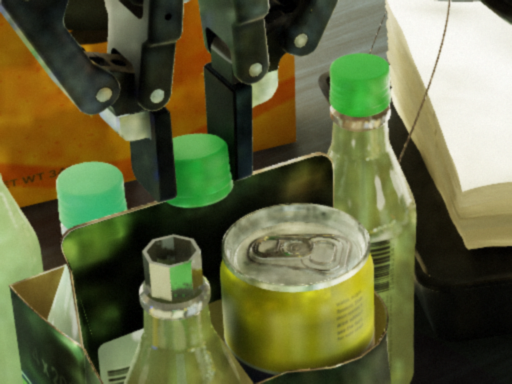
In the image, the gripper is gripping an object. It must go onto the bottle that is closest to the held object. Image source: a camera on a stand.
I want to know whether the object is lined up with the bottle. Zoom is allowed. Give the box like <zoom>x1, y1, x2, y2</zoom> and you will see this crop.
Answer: <zoom>110, 110, 310, 310</zoom>
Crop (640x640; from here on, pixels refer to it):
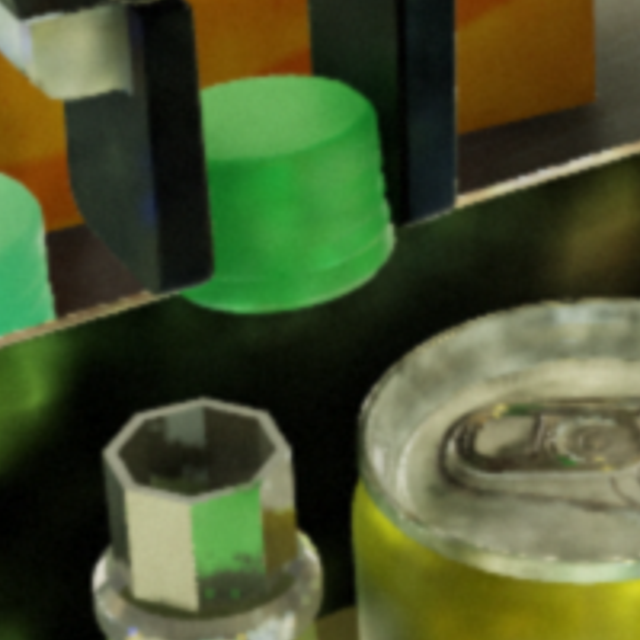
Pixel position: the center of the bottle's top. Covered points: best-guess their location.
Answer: [196, 450]
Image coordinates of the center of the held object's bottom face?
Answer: [278, 268]
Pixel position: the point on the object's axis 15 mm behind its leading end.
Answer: [261, 143]
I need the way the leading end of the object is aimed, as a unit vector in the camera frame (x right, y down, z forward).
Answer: [0.11, 0.91, 0.41]
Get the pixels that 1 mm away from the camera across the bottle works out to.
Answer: 5.1
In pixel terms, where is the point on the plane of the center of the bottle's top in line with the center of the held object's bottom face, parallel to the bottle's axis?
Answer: [288, 409]
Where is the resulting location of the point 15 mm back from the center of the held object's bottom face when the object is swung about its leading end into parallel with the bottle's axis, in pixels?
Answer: [270, 151]
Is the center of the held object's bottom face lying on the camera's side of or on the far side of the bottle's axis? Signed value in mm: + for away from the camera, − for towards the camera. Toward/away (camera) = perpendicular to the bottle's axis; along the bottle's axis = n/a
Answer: 6.8
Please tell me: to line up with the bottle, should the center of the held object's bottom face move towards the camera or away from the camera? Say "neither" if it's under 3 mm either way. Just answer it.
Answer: towards
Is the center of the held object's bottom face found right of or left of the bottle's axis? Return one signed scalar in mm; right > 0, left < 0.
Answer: 10.5
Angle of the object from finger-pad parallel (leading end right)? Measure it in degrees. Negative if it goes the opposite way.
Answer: 0
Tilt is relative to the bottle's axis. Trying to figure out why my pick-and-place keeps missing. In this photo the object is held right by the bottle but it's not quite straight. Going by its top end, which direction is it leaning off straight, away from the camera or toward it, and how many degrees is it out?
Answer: Away from the camera, 8°
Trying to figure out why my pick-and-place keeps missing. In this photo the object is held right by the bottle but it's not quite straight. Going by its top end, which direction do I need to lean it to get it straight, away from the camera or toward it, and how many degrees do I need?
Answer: Toward the camera, 8°
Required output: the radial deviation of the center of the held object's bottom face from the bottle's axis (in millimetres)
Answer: 12.5 mm
